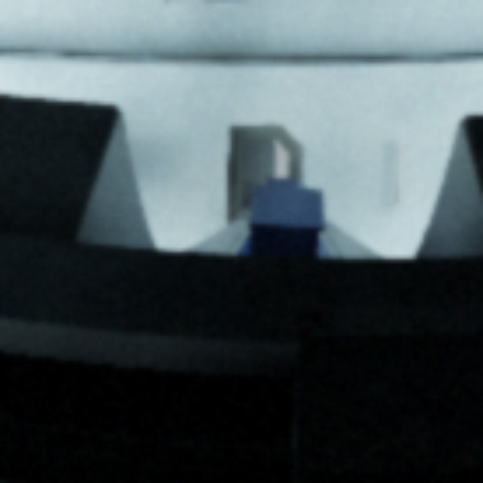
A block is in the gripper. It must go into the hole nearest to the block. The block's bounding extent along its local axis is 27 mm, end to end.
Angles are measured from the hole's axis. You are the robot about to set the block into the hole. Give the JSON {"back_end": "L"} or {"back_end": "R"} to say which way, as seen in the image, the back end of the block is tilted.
{"back_end": "L"}
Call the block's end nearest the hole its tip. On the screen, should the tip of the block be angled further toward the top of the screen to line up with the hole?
No
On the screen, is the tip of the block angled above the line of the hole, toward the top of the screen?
Yes
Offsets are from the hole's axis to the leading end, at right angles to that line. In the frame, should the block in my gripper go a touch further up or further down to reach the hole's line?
up
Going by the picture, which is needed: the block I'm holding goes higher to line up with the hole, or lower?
higher
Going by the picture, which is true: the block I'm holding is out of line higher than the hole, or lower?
lower
